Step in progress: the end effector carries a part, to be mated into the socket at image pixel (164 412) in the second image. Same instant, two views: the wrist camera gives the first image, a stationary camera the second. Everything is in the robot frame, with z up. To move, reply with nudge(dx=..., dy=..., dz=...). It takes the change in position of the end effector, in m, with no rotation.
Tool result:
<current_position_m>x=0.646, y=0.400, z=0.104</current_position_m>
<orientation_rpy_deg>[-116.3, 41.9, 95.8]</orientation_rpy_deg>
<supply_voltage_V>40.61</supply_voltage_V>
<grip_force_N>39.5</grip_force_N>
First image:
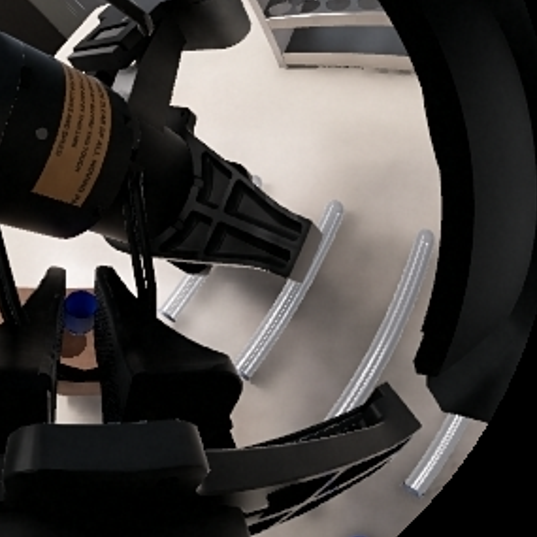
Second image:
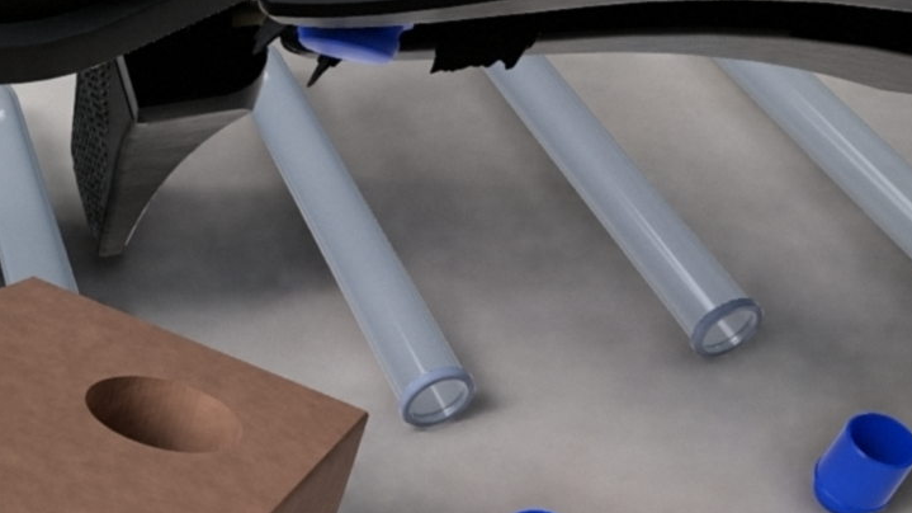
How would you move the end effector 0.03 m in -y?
nudge(dx=0.000, dy=-0.030, dz=0.000)
